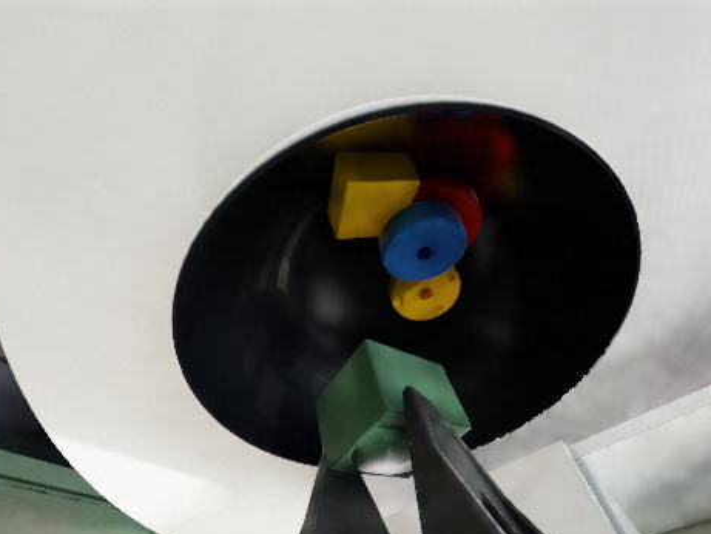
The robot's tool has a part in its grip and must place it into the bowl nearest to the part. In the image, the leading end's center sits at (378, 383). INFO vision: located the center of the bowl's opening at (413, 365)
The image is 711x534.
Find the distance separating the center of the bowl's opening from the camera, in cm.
14.4 cm
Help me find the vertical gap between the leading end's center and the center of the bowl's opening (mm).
3.8 mm
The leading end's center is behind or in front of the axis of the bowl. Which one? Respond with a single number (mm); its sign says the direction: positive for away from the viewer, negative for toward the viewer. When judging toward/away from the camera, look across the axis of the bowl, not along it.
1.0
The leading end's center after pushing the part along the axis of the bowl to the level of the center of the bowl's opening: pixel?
(377, 376)
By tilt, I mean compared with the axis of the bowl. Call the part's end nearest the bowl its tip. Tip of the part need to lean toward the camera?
No
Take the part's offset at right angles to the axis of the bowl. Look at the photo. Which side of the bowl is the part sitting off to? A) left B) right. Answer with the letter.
A
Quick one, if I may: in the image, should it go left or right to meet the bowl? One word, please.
right
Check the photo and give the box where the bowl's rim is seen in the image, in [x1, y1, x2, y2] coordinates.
[179, 112, 636, 468]
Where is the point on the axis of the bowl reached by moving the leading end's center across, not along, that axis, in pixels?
(415, 372)
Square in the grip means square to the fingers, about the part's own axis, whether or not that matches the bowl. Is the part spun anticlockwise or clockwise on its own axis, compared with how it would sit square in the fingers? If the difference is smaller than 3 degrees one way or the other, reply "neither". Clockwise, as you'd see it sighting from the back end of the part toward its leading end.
anticlockwise
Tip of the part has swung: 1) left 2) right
1
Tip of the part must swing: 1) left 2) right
2
